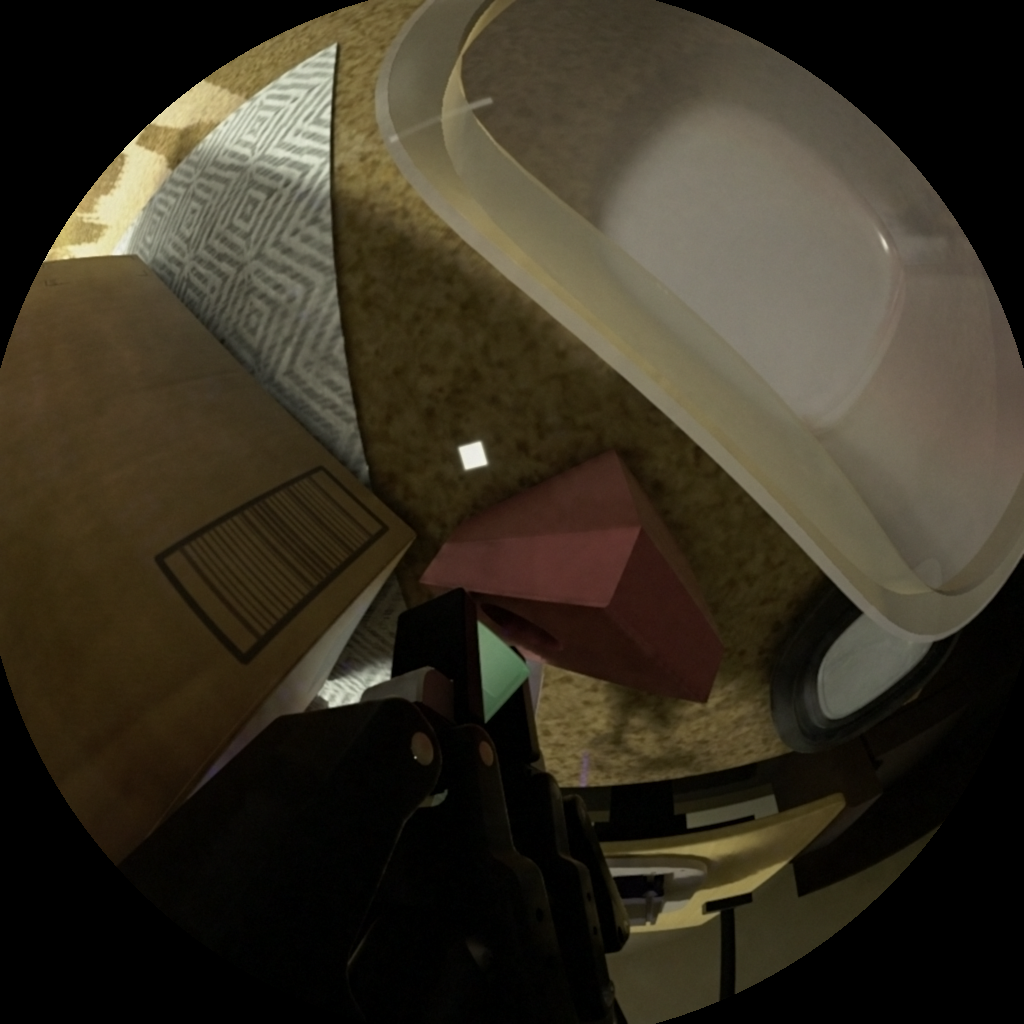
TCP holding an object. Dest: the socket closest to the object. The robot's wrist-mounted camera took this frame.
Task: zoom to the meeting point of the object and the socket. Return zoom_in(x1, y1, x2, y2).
zoom_in(410, 560, 600, 750)
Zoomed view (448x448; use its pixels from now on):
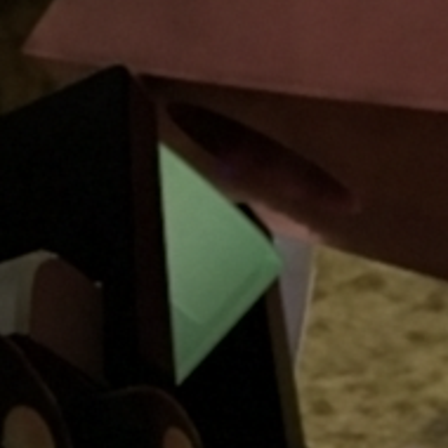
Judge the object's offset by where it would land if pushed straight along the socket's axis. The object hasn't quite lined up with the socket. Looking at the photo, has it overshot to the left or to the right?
It has overshot to the left.
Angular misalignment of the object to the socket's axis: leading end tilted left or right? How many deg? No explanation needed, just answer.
12° right
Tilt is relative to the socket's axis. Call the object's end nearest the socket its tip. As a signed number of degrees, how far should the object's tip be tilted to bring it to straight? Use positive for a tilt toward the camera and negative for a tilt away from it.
-2°
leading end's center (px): [208, 197]
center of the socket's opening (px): [261, 161]
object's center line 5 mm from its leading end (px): [179, 227]
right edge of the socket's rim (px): [357, 213]
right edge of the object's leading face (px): [286, 264]
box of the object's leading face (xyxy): [132, 125, 287, 264]
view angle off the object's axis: 84°
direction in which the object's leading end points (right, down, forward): [0.66, -0.65, 0.38]
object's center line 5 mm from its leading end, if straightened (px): [186, 233]
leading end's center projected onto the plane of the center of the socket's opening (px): [237, 147]
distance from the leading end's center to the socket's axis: 3 mm
